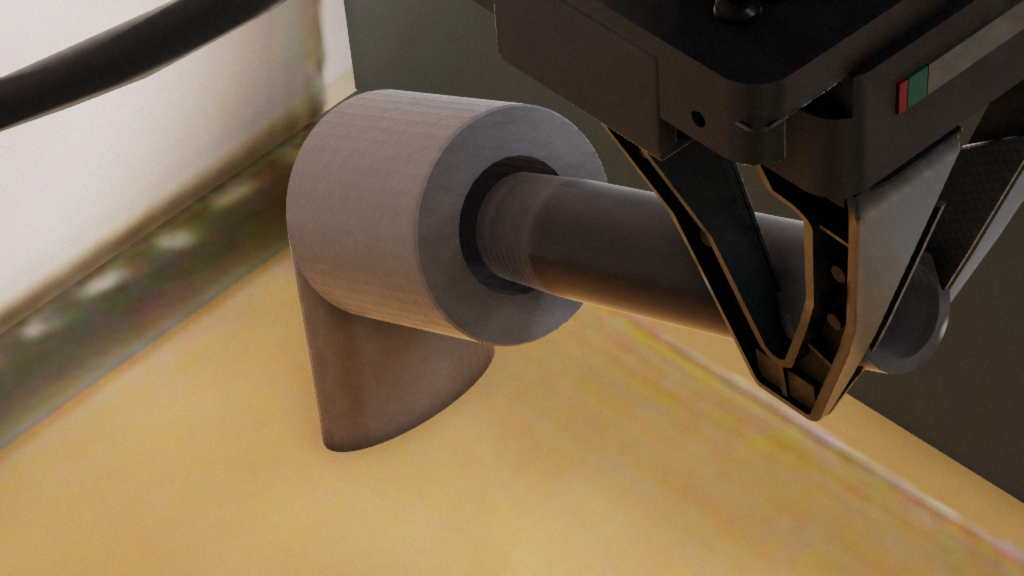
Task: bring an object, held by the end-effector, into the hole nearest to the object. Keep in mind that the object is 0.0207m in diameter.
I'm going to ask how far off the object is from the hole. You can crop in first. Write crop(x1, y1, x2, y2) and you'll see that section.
crop(350, 40, 790, 480)
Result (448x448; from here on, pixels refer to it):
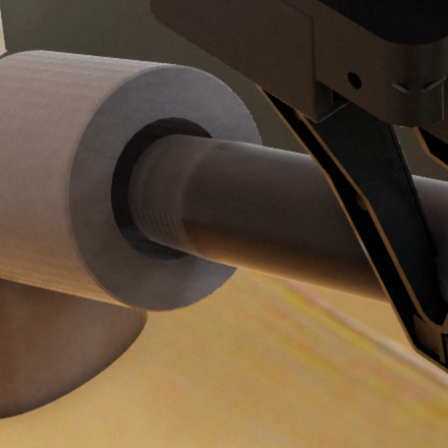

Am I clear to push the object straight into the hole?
Yes. It's lined up and straight, so guide it straight in.

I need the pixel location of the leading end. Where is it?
[173, 189]

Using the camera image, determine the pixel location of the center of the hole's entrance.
[170, 189]

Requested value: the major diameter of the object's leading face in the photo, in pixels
112

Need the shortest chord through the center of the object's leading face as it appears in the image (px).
88

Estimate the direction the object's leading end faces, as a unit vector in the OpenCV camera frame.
[-0.59, -0.15, 0.79]

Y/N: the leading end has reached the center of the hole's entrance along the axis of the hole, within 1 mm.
yes

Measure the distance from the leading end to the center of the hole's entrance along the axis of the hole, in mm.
0.8

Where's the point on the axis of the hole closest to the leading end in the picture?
[172, 189]
